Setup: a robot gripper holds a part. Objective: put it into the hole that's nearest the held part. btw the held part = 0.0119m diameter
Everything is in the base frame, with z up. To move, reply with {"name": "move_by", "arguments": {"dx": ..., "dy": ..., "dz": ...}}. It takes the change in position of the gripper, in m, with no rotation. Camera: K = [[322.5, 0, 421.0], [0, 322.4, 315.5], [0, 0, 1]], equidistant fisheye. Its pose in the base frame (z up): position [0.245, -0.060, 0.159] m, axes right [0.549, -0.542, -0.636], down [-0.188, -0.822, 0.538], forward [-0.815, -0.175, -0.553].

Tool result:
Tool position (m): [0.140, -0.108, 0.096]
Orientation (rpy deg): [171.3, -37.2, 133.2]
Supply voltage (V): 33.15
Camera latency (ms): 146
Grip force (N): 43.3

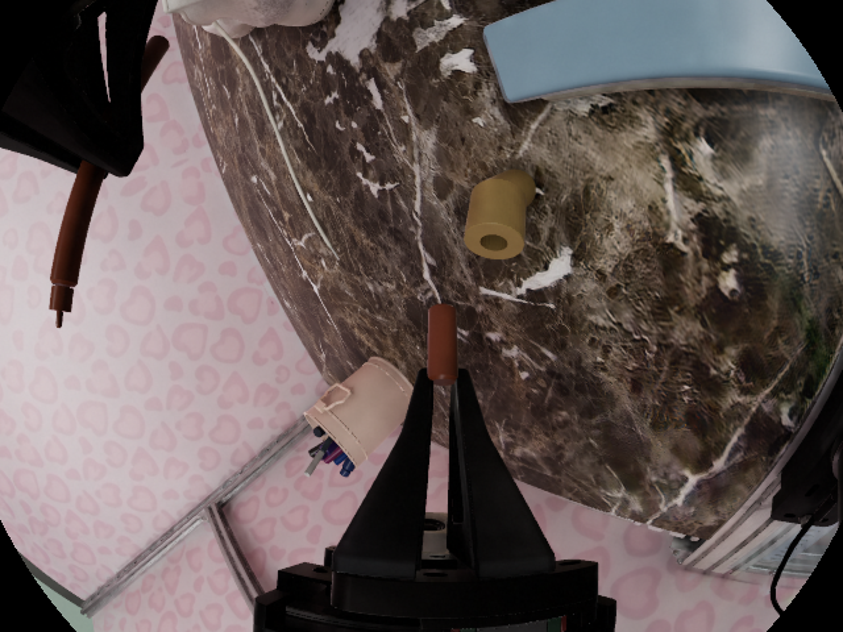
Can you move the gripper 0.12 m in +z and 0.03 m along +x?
{"name": "move_by", "arguments": {"dx": 0.030, "dy": 0.000, "dz": 0.120}}
